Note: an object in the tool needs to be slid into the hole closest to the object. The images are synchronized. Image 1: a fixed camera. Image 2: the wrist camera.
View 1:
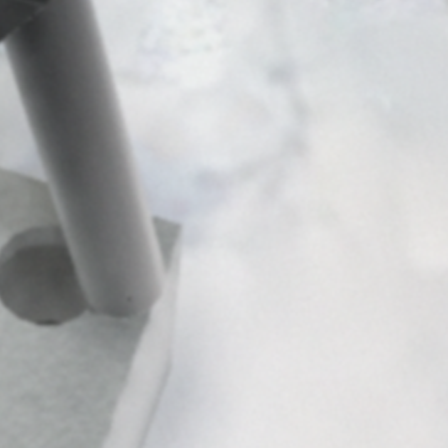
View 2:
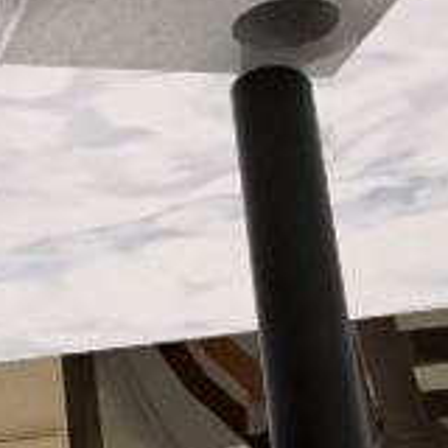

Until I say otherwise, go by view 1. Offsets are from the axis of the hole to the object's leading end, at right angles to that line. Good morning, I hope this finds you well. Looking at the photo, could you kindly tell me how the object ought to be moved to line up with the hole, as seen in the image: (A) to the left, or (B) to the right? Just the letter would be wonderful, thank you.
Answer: A
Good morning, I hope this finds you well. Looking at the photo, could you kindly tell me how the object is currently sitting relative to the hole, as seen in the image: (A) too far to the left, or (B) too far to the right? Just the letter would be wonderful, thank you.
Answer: B
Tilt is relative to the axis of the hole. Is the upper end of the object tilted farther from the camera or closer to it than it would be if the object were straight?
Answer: closer
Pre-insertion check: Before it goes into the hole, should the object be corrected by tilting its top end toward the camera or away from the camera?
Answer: Its top end should be tilted 3° away from the camera.
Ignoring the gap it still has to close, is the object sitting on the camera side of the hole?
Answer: Yes
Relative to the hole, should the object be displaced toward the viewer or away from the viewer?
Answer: Away from the viewer
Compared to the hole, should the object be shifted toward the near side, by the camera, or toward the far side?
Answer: Toward the far side, 2 mm.
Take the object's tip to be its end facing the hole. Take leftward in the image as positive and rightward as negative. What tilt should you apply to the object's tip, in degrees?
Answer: 7°
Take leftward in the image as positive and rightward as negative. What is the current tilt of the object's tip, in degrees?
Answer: -7°
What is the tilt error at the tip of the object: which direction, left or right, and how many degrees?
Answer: Right, 7°
